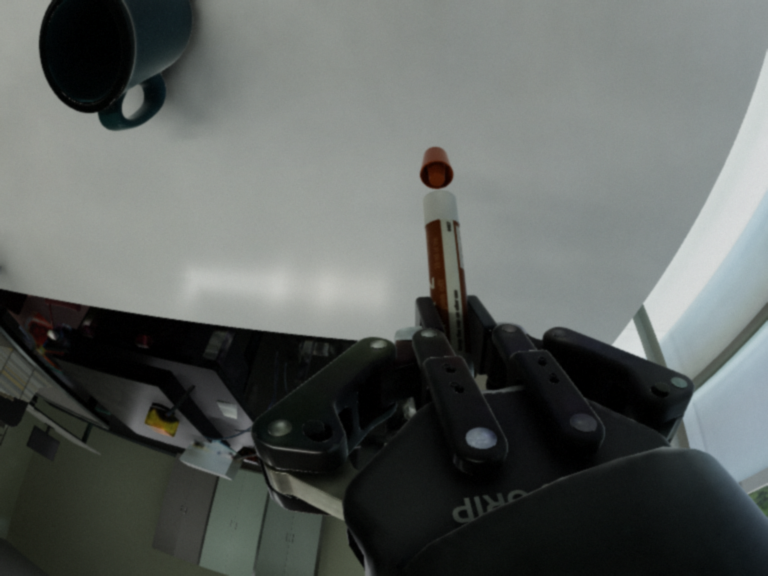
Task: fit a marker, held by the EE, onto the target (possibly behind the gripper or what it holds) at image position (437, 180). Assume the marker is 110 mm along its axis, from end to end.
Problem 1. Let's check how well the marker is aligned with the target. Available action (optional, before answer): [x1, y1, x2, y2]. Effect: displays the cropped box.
[390, 150, 500, 260]
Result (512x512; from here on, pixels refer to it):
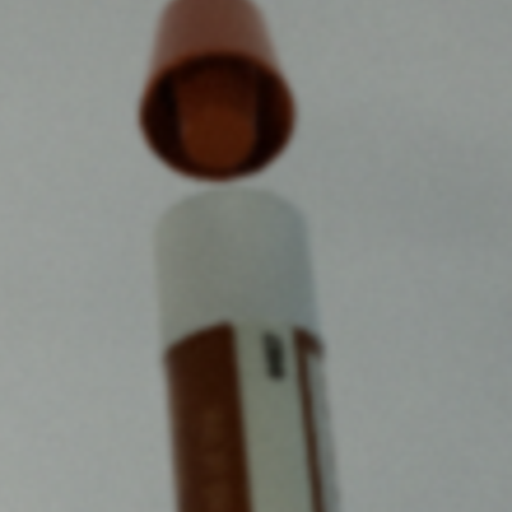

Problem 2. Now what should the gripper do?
Swing the marker's back end 3° left and 24° to the near side, pivoting on its leading end. Then slide it straight on.
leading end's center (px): (229, 229)
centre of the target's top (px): (218, 139)
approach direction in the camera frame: [0.09, -0.73, 0.68]
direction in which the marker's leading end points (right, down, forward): [-0.02, -0.94, 0.33]
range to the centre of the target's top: 20.3 cm
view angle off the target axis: 30°
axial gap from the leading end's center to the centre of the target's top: 17.1 mm
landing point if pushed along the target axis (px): (224, 151)
